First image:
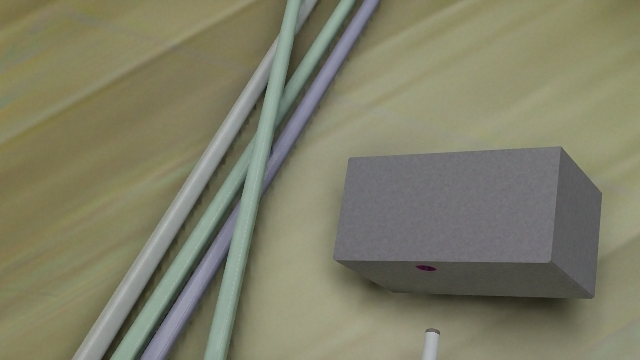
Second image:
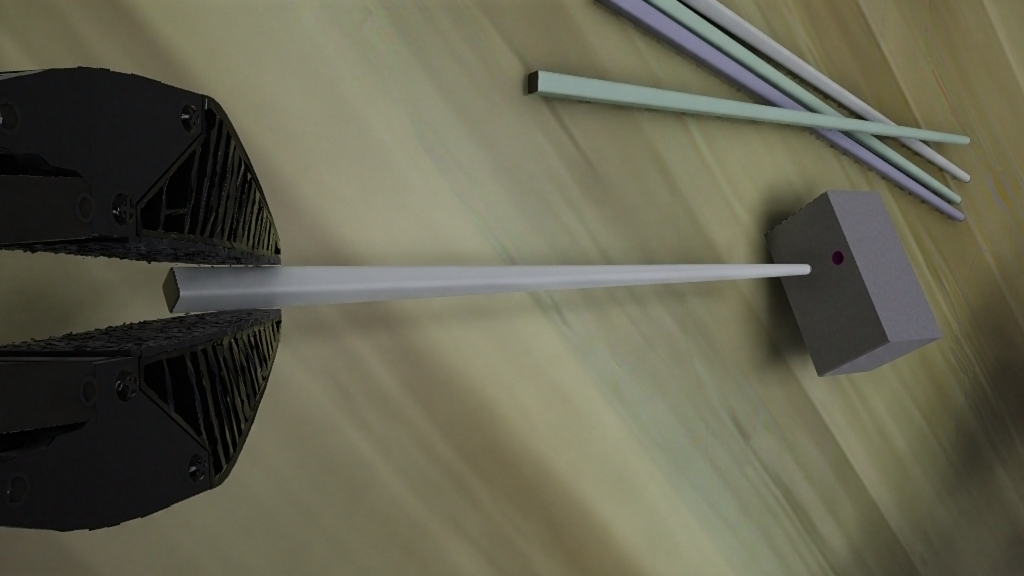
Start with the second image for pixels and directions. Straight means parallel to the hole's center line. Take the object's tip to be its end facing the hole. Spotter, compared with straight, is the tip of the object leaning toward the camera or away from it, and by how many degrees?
Away from the camera, 11°
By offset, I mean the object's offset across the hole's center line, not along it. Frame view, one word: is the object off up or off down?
down
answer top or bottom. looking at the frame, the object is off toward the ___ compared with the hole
bottom
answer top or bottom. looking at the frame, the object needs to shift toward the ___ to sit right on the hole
top
